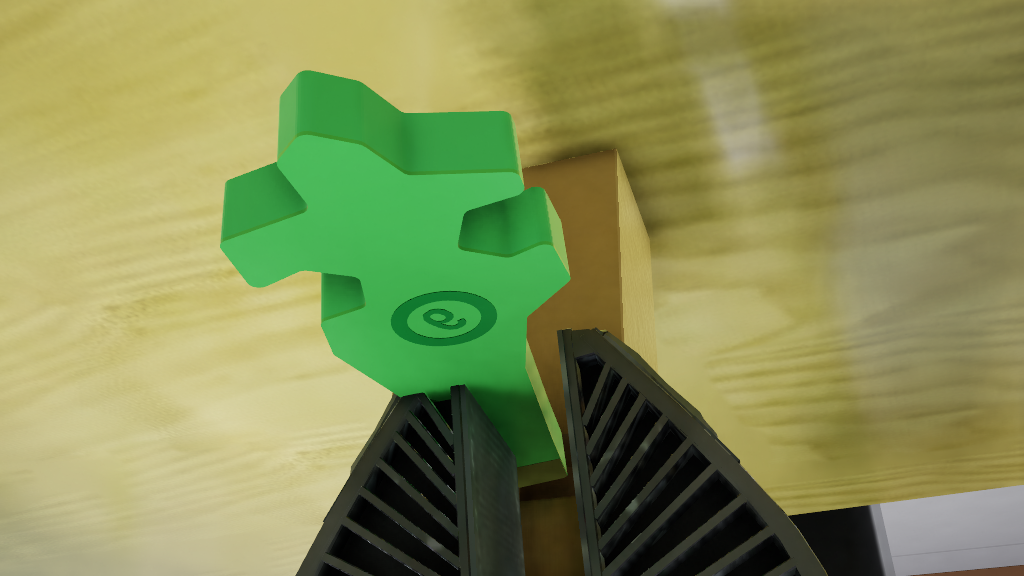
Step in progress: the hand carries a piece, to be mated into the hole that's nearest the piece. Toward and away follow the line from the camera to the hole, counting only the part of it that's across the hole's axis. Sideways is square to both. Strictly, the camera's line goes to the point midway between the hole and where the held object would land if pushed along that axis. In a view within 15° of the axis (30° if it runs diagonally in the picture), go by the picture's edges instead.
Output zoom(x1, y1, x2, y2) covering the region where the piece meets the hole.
zoom(380, 286, 670, 576)
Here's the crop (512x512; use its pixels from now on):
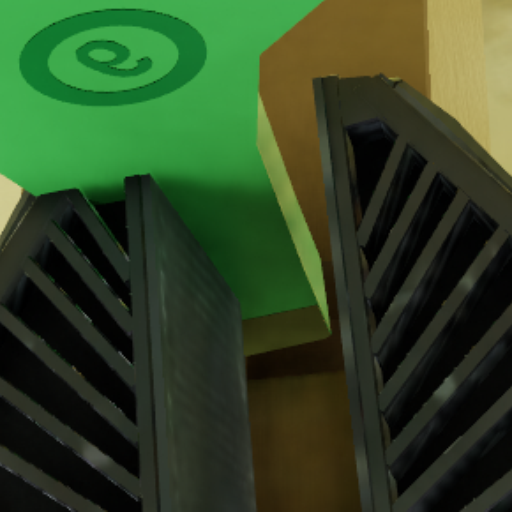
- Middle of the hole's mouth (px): x=288, y=319
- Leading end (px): x=254, y=318
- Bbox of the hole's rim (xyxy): [199, 254, 378, 385]
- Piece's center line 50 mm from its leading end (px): x=108, y=42
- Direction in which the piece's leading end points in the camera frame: [0.20, 0.51, 0.84]
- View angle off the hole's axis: 30 degrees
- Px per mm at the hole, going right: 11.0
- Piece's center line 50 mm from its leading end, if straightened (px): x=8, y=6
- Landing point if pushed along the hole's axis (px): x=268, y=335
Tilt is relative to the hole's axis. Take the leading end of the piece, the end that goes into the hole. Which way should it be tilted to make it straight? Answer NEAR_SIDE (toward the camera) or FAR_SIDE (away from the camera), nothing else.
NEAR_SIDE
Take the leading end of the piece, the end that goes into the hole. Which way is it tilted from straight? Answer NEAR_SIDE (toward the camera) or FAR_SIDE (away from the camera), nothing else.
FAR_SIDE
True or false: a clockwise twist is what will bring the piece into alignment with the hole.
True
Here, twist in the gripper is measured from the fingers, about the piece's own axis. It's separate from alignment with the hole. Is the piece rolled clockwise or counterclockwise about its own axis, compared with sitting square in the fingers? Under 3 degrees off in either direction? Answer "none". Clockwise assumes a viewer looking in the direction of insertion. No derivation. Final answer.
none
